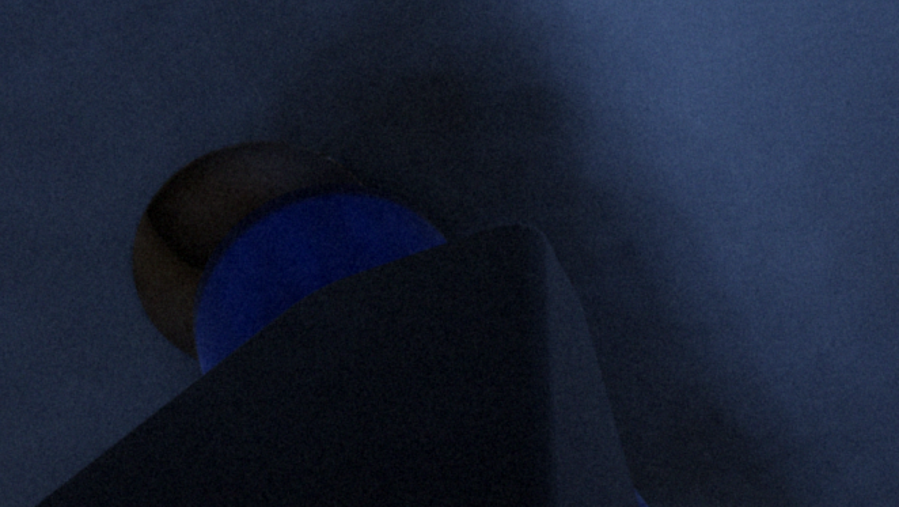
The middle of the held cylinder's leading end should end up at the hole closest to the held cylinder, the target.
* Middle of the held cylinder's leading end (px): (326, 307)
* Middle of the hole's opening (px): (261, 262)
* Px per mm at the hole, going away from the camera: 13.6
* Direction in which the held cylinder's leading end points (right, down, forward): [-0.17, -0.30, 0.94]
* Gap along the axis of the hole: 8.7 mm
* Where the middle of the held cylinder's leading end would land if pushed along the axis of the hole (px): (313, 244)
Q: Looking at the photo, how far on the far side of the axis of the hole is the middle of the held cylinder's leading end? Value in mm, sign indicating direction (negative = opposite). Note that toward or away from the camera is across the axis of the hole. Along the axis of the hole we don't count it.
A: -0.7
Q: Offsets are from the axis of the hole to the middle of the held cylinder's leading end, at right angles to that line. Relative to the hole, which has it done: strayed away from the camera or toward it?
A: toward
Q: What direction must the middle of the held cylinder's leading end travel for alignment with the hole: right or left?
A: Left
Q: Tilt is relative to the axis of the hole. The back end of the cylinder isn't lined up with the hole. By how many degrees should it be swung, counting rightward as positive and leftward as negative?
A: -7°
